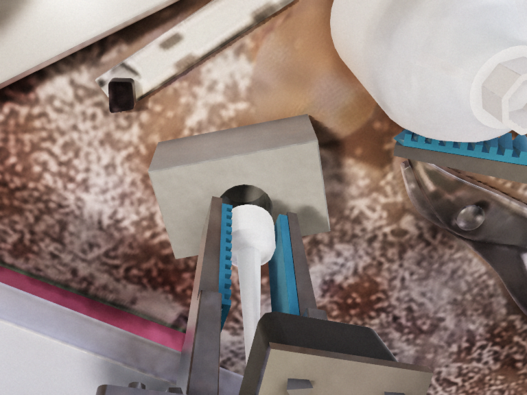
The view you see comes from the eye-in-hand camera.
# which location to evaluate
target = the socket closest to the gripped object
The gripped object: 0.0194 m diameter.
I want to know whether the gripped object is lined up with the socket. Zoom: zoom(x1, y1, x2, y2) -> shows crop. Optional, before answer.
zoom(120, 115, 400, 395)
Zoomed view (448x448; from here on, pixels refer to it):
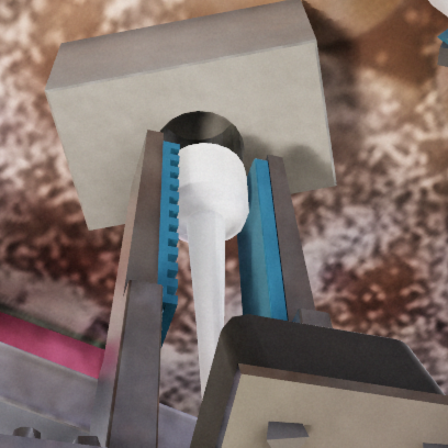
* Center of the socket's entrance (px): (199, 151)
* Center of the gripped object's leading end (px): (203, 175)
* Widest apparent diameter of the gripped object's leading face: 83 px
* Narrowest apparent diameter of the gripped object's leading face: 63 px
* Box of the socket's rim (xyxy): [154, 111, 244, 189]
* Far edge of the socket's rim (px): (201, 190)
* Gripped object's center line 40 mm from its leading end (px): (209, 311)
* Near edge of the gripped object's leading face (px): (202, 142)
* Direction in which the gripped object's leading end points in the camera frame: [-0.05, -0.61, 0.79]
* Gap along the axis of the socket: 14.9 mm
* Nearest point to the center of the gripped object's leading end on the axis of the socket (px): (200, 182)
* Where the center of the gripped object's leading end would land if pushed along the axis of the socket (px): (202, 144)

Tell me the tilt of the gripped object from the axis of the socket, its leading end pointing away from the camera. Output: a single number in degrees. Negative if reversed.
-10.2

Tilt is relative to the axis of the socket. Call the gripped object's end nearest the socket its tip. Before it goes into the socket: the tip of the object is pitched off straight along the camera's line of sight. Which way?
Toward the lens

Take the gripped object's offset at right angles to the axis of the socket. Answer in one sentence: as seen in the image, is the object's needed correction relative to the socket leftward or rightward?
Its needed correction is leftward.

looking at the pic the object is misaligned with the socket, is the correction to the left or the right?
to the left

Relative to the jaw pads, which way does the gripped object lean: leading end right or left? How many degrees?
Left, 1.0 degrees

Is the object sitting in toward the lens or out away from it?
in

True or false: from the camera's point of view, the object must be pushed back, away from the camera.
True
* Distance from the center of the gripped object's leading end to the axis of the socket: 2.1 mm
